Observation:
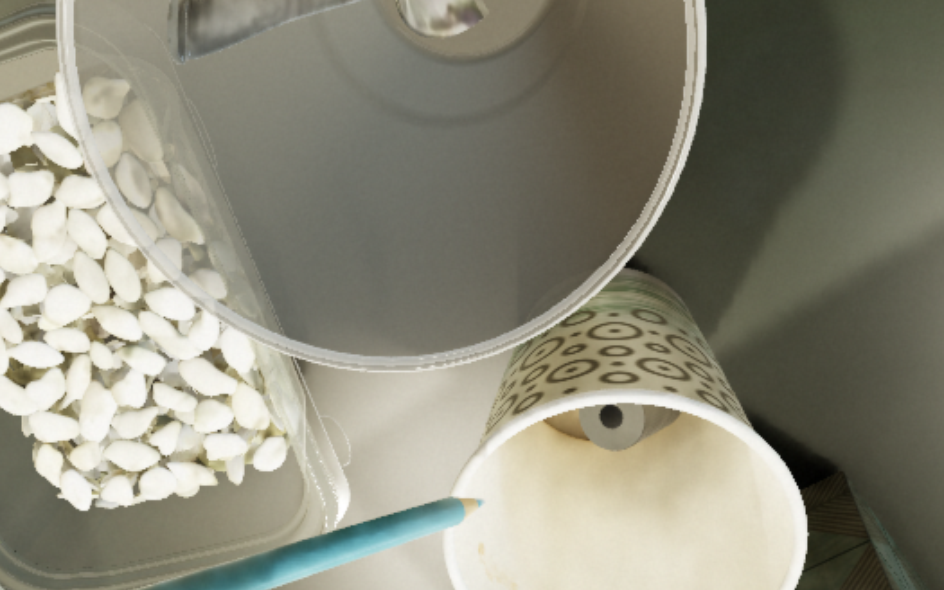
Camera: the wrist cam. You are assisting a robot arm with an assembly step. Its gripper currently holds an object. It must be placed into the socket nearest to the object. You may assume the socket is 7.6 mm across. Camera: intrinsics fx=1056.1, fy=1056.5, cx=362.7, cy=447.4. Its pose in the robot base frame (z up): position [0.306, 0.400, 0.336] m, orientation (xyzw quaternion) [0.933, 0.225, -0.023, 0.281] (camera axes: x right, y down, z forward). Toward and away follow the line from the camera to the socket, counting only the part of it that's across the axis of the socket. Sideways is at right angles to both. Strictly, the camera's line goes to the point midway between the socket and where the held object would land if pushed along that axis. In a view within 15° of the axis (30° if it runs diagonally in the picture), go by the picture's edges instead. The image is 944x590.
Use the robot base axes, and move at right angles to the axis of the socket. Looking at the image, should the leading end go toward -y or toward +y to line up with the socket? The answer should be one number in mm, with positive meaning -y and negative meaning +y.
-3
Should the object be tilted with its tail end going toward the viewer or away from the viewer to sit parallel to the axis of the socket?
Away
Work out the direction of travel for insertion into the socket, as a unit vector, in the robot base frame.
[0.50, 0.00, -0.86]
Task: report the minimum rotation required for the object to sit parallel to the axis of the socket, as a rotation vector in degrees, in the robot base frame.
[5, 3, 3]
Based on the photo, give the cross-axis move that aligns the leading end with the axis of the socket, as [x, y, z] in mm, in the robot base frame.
[-3.6, 2.8, -2.1]
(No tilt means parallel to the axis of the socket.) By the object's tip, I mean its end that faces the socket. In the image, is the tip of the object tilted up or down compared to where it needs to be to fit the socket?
down
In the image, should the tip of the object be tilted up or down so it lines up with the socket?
up
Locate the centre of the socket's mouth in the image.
[611, 416]
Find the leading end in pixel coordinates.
[483, 501]
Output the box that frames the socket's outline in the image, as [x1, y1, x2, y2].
[599, 404, 623, 429]
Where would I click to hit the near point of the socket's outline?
[621, 411]
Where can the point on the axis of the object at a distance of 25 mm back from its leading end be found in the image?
[427, 519]
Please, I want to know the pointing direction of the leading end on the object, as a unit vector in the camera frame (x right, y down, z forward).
[0.59, -0.12, 0.80]
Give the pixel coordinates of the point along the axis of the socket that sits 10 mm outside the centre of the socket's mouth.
[596, 423]
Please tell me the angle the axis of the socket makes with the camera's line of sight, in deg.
27°
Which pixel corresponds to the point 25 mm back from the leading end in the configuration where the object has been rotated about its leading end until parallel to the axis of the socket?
[426, 530]
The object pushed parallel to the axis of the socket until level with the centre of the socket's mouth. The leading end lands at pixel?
[616, 432]
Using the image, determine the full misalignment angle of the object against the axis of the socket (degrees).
6°
